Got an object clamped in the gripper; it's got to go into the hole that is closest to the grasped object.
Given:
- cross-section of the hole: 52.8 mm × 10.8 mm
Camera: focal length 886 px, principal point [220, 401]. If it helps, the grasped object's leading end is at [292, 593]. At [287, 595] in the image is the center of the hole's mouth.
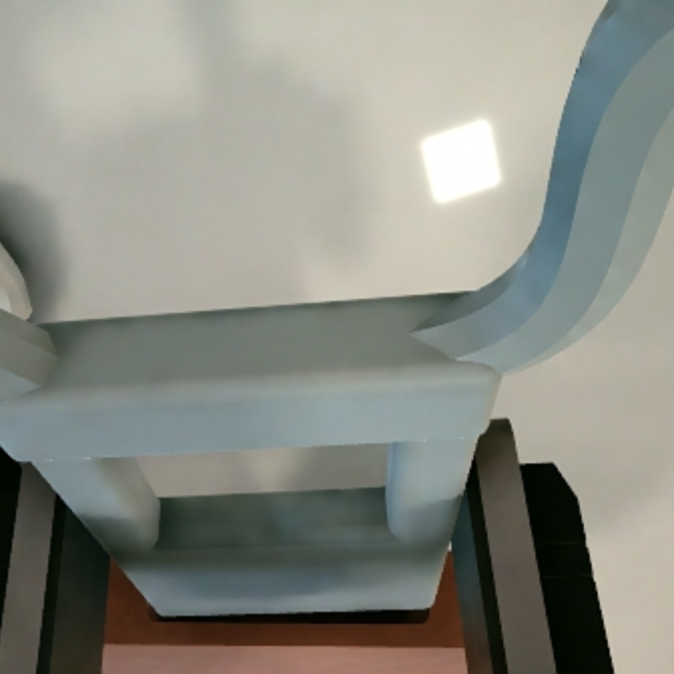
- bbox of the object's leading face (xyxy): [157, 567, 434, 618]
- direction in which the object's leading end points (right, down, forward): [0.14, 0.45, 0.88]
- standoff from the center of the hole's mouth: 6 mm
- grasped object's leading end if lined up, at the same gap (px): [288, 584]

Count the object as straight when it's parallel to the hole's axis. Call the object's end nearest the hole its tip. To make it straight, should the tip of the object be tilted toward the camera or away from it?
The tip should be tilted 8° toward the camera.

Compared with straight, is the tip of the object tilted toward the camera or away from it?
The tip is tilted 8° away from the camera.

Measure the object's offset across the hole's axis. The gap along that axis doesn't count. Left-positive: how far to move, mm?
1 mm

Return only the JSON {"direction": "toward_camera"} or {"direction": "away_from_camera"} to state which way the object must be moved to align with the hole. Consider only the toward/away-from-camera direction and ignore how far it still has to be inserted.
{"direction": "away_from_camera"}

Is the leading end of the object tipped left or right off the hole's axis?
right

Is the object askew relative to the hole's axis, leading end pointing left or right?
right

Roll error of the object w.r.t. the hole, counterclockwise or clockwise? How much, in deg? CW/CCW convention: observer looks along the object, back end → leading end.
0°
